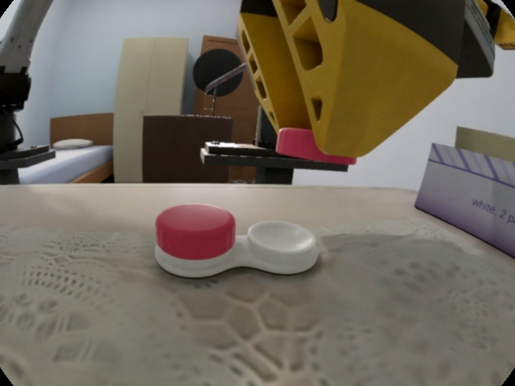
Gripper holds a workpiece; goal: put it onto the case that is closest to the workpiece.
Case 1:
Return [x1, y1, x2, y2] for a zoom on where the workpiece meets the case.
[190, 80, 400, 290]
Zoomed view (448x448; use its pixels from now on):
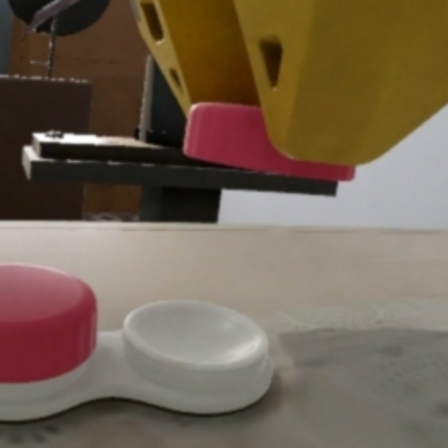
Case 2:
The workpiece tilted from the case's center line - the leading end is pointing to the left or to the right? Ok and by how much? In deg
0°
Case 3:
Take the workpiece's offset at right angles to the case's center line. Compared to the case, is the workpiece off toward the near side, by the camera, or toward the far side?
Toward the far side, 2 mm.
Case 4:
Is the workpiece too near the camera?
No
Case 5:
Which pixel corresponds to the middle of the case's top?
(196, 329)
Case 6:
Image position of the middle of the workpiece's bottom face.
(269, 164)
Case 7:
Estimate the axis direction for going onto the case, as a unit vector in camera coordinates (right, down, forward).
[-0.10, 0.95, 0.28]
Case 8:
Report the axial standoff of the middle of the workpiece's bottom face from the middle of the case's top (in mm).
30
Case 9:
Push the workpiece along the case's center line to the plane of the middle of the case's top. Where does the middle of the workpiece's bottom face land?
(240, 330)
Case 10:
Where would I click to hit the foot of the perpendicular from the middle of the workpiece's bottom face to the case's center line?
(221, 158)
